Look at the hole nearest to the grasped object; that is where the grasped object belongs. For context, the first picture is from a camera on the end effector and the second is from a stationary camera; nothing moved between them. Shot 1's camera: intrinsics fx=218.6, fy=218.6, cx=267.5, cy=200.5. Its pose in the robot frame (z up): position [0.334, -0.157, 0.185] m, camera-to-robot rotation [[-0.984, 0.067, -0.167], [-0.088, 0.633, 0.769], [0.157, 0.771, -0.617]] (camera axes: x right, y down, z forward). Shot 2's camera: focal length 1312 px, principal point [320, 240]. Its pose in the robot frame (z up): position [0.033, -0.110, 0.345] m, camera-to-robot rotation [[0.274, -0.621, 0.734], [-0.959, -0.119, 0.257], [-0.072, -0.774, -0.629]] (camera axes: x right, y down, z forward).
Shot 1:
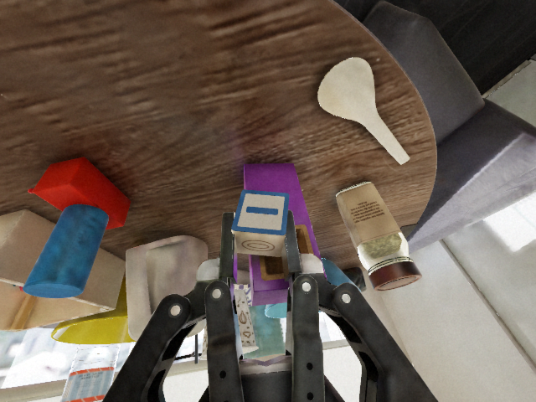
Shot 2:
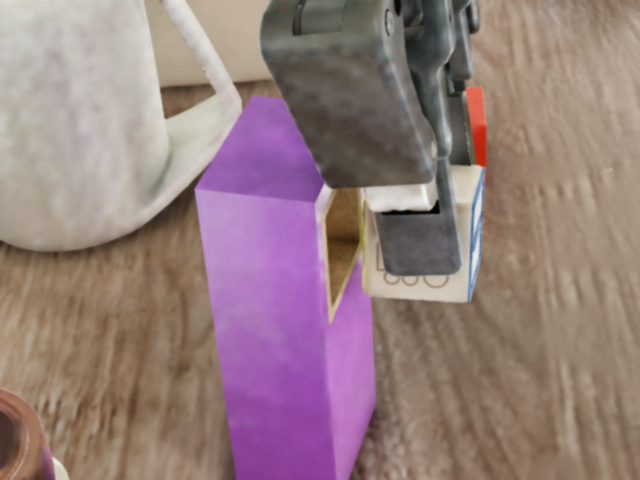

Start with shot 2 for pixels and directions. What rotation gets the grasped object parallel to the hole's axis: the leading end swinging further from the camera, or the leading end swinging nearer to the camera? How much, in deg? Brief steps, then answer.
Leading end at [371, 227]
30 mm back along its center line: [476, 235]
If it were straight, that would be at [475, 239]
The difference has a component of 0.9 px further from the camera
At about 0.51 px/mm, that's 0.9 / 0.51 = 1.8 mm
Its back end leans asin(1.8 / 30) = 3° that way, so its leading end points nearer to the camera
=> 3° further
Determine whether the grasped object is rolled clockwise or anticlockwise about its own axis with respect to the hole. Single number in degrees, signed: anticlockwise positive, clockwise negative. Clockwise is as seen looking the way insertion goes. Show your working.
Across its leading end, its midline runs from [370, 275] to [372, 177]
Matched to the hole, that would run from [373, 269] to [369, 183]
So it's rolled about 14° clockwise
=> -14
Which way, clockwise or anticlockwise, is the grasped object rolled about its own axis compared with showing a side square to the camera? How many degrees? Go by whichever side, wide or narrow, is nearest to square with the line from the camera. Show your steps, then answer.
Across its leading end, its midline runs from [370, 275] to [372, 177]
Square to the camera, that would run from [367, 280] to [375, 174]
So it's rolled about 23° anticlockwise
=> 23° anticlockwise
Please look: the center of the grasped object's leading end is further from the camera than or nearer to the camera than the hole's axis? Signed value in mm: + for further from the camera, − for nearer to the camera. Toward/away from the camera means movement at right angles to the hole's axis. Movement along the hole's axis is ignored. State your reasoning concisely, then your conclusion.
Shot 2: leading end at [371, 227], hole at [343, 230]
Shot 1: leading end at [261, 235], hole at [285, 249]
Let g be the gap along the axis, d the offset away from shot 2's camera, and s the offset downward in shot 2
s ≈ -1.8 mm
In shot 2 it looks 7.8 mm out along the axis: 0.97 g + 0.24 d = 7.8
In shot 1 it looks -18.6 mm across the axis (right is positive): -0.98 d + 0.2 s = -18.6
Solving: g = 3.4 mm, d = 18.6 mm
=> 18.6
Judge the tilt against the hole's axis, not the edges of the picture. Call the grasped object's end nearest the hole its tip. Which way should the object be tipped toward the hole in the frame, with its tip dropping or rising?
rising
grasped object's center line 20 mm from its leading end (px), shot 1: [261, 219]
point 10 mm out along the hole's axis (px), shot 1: [288, 242]
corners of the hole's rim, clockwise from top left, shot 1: [261, 231], [302, 228], [313, 270], [266, 274]
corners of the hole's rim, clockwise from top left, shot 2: [355, 151], [360, 243], [331, 310], [324, 215]
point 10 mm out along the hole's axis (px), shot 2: [378, 234]
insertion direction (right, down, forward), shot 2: [-0.96, -0.12, 0.26]
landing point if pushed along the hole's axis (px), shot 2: [359, 225]
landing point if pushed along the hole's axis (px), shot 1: [261, 238]
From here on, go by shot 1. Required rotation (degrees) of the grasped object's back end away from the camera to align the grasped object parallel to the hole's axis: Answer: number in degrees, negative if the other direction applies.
1
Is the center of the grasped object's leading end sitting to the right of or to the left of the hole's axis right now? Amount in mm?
18.2 mm left
